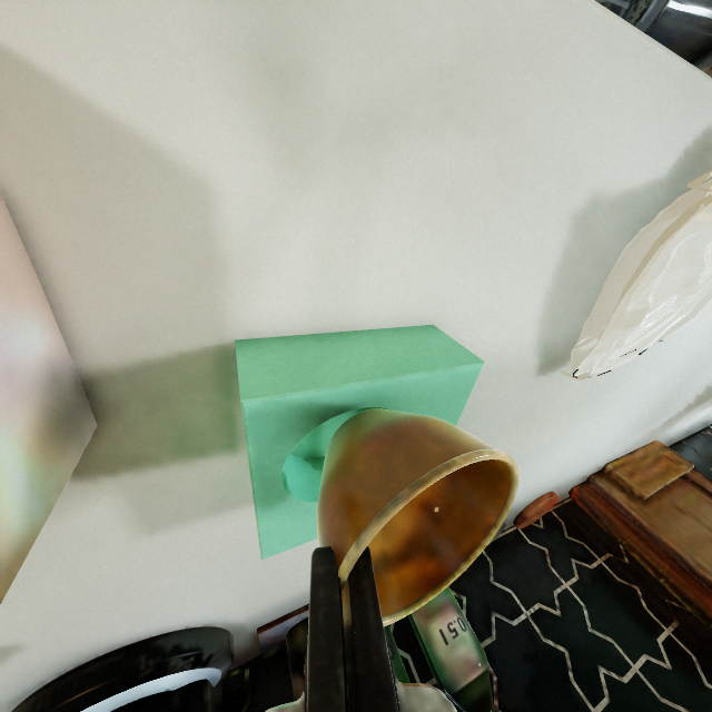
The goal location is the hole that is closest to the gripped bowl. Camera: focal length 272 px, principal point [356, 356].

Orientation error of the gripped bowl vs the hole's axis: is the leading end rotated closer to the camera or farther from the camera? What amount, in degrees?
6° farther

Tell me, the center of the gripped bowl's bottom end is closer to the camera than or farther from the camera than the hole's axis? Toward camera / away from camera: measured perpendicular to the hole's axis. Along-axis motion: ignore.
closer

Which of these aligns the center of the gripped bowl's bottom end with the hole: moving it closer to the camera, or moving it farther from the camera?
farther

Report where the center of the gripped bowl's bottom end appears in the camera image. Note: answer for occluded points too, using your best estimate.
[362, 441]

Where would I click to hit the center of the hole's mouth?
[350, 458]

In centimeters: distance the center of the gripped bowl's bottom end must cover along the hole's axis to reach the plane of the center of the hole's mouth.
0.32 cm

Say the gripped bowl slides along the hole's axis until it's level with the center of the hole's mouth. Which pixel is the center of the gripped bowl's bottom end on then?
[359, 436]

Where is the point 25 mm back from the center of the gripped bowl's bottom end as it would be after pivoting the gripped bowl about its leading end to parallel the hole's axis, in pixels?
[387, 489]
